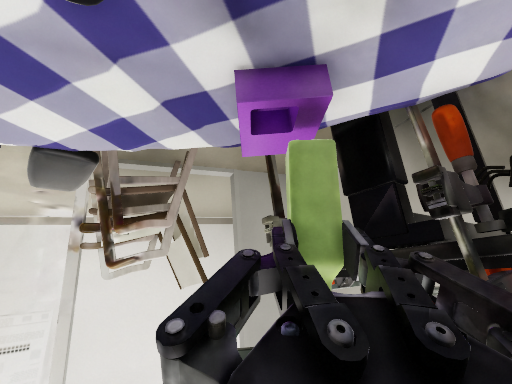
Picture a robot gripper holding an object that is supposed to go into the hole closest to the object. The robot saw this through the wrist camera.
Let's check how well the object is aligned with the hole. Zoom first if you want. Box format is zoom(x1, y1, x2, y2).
zoom(130, 70, 420, 360)
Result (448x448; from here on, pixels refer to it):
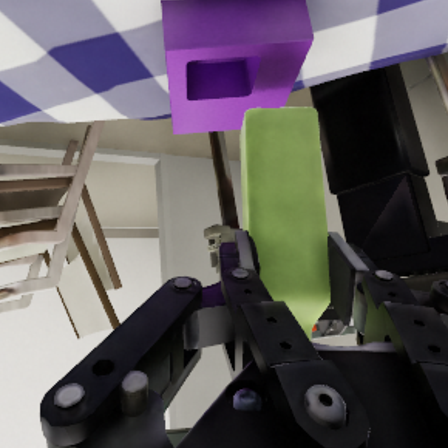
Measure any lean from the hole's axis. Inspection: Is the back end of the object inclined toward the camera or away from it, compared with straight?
The back end is inclined 4° away from the camera.
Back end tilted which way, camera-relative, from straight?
Away from the camera.
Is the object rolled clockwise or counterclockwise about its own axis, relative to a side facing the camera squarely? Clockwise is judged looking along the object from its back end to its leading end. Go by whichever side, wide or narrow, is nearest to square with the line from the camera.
clockwise
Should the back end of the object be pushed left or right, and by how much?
Right, 6°
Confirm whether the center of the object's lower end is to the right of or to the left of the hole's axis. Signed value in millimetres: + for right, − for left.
23
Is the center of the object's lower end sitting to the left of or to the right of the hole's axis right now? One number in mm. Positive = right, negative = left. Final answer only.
23
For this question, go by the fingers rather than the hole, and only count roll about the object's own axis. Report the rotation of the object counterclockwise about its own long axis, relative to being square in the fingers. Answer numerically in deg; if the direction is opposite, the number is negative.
0
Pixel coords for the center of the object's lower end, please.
[275, 119]
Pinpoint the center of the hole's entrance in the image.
[221, 80]
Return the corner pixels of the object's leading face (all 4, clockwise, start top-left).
[245, 106], [317, 104], [301, 130], [240, 131]
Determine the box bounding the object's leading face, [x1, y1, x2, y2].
[240, 104, 317, 131]
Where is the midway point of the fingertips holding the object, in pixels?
[283, 252]
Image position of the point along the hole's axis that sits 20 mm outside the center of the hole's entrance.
[225, 116]
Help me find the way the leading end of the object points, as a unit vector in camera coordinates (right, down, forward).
[-0.01, -0.98, 0.22]
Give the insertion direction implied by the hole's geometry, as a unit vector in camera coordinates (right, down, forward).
[-0.09, -0.95, 0.31]
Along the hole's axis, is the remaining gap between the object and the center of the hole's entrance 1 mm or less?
no
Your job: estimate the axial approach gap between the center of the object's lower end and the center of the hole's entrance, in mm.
24
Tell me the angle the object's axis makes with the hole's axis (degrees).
7
